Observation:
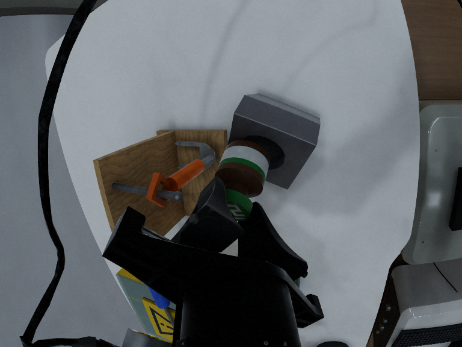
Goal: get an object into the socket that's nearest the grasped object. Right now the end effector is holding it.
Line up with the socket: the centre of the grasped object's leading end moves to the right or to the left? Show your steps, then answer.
Leading end at (247, 155), socket at (260, 153)
Gap along the axis ≈ 4.1 mm
Pushed straight in, it lands at (249, 152)
Its miss has a component of 11.4 px to the left
Scale that way ≈ 1.1 px/mm
Offset = 11.4 / 1.1 = 10.4 mm
Final answer: right
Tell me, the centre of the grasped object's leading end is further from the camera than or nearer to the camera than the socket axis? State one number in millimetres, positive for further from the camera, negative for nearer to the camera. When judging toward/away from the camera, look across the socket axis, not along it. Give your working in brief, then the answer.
Leading end at (247, 155), socket at (260, 153)
Gap along the axis ≈ 4.1 mm
Pushed straight in, it lands at (249, 152)
Its miss has a component of 3.3 px further from the camera
Scale that way ≈ 0.69 px/mm
Offset = 3.3 / 0.69 = 4.8 mm
Final answer: 4.8
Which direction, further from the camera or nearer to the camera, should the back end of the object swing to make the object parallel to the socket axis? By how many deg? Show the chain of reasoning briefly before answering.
If it were straight, the object would be seen about 52° from end-on
It's seen about 52° from end-on
Its back end leans 52 - 52 = 0°
Final answer: 0°
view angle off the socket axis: 51°
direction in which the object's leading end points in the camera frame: [0.29, -0.79, 0.55]
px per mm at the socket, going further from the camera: 0.7
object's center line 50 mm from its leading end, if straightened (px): (227, 201)
